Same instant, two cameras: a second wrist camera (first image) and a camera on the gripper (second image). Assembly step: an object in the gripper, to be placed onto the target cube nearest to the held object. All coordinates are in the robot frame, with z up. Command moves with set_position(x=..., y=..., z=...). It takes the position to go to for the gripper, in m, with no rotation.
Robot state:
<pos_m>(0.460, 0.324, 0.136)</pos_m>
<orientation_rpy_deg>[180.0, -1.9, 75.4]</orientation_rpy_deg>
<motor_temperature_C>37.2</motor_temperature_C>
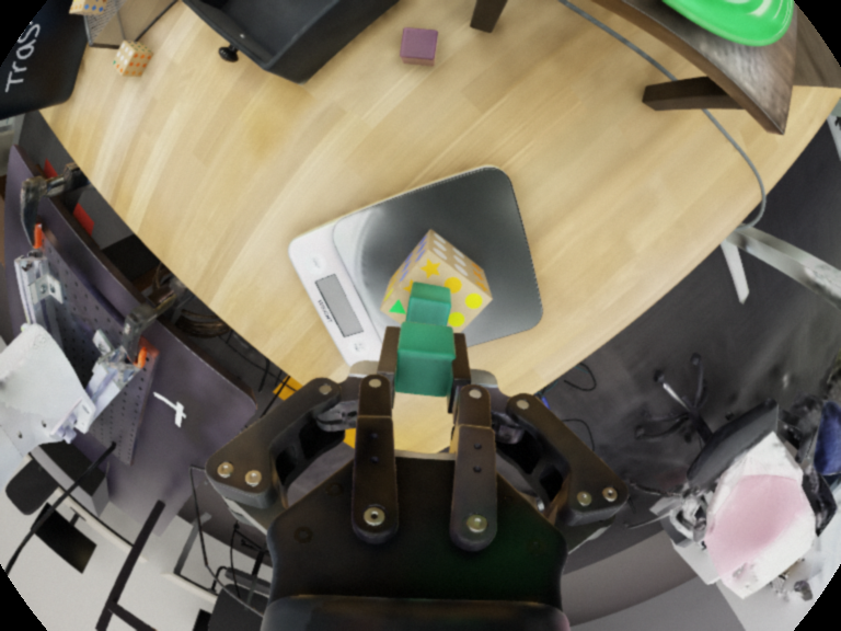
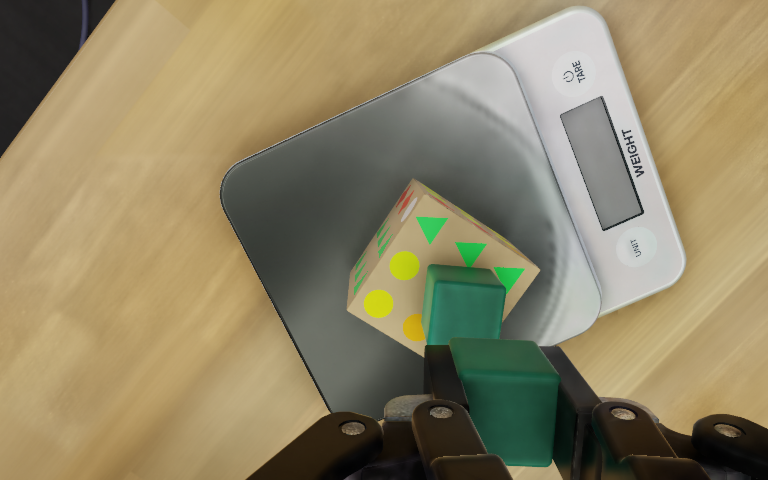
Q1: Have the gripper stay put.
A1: set_position(x=0.460, y=0.324, z=0.136)
